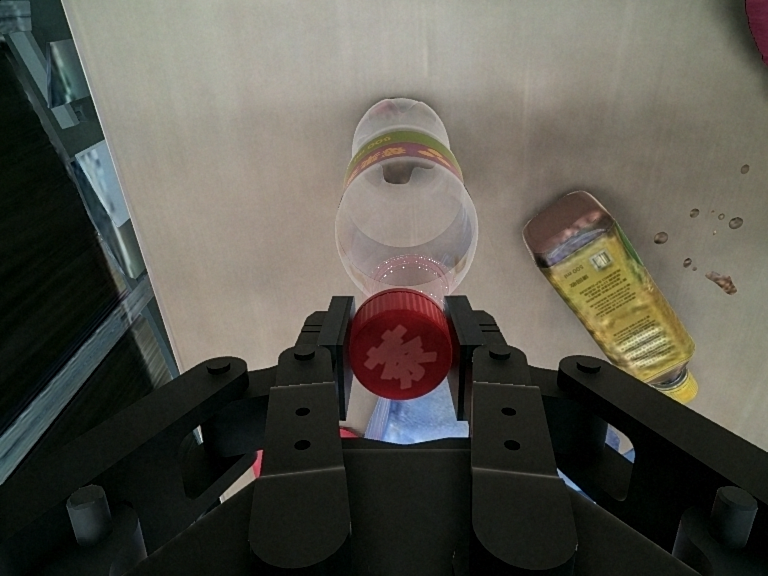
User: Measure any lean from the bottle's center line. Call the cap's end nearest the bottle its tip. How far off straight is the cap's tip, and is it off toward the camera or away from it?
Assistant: 9°, away from the camera

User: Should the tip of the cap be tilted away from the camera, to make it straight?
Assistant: No

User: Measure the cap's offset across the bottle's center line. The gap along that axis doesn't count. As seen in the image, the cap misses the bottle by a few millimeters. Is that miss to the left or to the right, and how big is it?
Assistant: To the left, 4 mm
